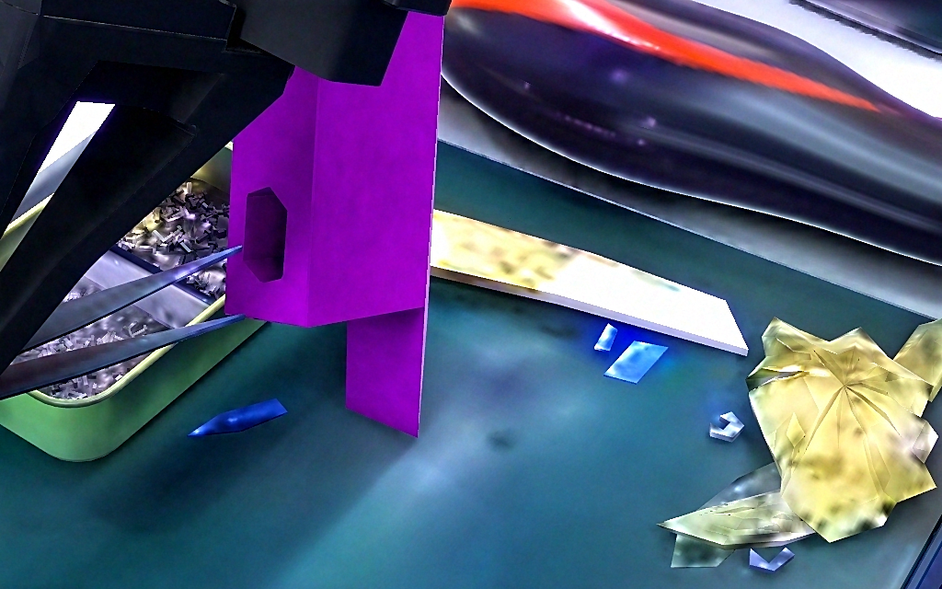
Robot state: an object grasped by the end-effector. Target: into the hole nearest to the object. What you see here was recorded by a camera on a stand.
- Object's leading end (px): [243, 282]
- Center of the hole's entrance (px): [265, 234]
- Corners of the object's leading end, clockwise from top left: [238, 246], [242, 247], [247, 317], [243, 317]
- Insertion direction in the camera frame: [0.50, -0.09, 0.86]
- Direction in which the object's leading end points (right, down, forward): [0.53, -0.21, 0.82]
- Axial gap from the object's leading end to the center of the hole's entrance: 2.1 mm
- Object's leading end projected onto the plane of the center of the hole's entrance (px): [249, 281]
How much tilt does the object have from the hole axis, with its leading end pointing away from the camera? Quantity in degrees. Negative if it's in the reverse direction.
-3.4
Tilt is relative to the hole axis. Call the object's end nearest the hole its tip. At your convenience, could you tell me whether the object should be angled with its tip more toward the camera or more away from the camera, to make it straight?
Away
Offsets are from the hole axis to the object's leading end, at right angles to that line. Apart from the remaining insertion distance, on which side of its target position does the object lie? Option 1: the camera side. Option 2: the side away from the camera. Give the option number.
2
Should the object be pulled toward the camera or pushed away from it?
pulled
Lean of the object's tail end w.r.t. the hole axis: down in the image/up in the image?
Down
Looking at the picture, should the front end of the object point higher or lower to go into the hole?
lower
